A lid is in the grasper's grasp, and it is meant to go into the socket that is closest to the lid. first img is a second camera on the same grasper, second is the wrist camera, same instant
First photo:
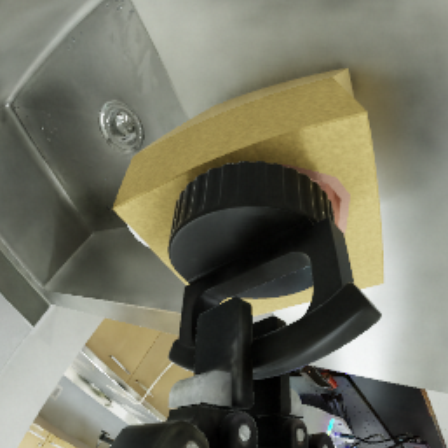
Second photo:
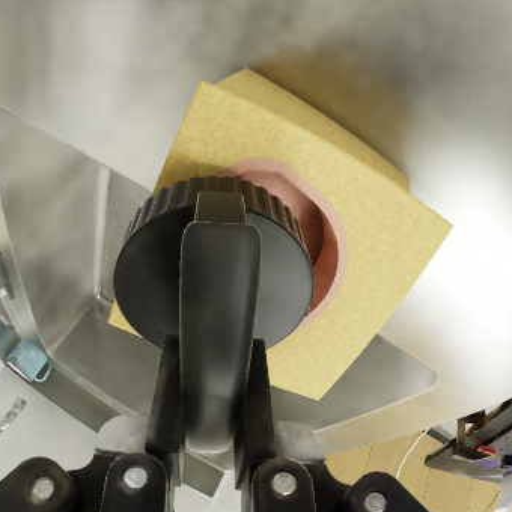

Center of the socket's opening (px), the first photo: [268, 233]
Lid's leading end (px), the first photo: [254, 221]
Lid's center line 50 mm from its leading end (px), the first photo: [252, 330]
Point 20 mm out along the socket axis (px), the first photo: [272, 264]
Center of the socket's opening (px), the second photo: [253, 265]
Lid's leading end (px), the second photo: [214, 260]
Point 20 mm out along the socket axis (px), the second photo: [255, 290]
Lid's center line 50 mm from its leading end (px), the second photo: [211, 366]
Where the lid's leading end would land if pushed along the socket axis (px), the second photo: [215, 252]
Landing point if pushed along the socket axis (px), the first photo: [252, 211]

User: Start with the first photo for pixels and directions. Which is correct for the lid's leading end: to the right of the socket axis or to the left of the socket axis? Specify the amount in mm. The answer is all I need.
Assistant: Left, 5.6 mm

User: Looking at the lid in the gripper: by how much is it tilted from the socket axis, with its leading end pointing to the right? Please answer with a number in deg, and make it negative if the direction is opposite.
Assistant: 6

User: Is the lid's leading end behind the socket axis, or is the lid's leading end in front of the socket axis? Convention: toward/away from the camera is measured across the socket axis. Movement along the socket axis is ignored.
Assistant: In front

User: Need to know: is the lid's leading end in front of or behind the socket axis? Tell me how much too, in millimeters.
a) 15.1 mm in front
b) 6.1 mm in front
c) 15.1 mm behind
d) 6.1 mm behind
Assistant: a

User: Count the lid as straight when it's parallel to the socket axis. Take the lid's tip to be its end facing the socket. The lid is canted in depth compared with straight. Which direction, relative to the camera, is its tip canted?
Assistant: Toward the camera
